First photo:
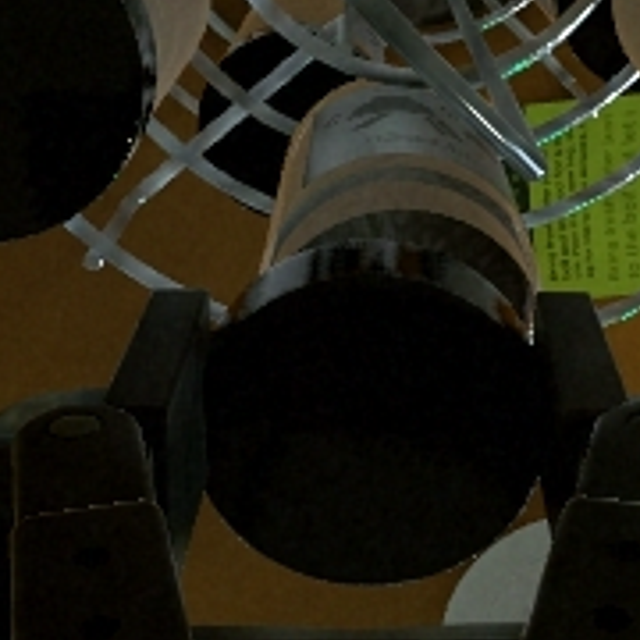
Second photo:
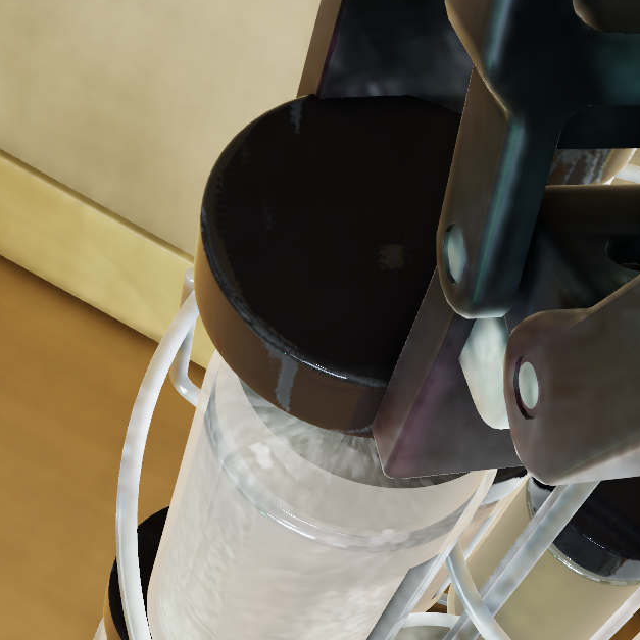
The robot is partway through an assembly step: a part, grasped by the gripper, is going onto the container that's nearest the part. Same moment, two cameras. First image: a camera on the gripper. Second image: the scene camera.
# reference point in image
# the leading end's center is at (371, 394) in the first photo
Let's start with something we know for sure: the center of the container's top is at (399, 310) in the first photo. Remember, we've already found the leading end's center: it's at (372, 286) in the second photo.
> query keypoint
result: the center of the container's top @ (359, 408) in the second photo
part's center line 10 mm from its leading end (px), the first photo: (370, 432)
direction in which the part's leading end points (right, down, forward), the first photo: [-0.03, -0.40, 0.91]
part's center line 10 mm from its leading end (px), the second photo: (385, 239)
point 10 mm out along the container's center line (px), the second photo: (375, 371)
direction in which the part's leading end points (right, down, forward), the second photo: [-0.24, 0.47, 0.85]
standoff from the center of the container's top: 23.7 mm
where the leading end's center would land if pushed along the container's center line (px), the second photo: (333, 382)
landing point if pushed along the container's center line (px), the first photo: (370, 328)
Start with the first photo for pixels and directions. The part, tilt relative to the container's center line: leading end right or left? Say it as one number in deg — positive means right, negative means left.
0.9
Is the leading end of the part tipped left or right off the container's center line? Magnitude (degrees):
0.9 deg right
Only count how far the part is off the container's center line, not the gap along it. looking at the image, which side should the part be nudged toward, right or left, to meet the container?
right
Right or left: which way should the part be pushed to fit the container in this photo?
It should be pushed to the right.
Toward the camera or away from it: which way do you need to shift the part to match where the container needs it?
Toward
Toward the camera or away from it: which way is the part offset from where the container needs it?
Away
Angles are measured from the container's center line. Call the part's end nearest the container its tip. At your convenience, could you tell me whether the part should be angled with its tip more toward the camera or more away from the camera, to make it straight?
Away
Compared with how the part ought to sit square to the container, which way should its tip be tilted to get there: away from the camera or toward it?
Away from the camera
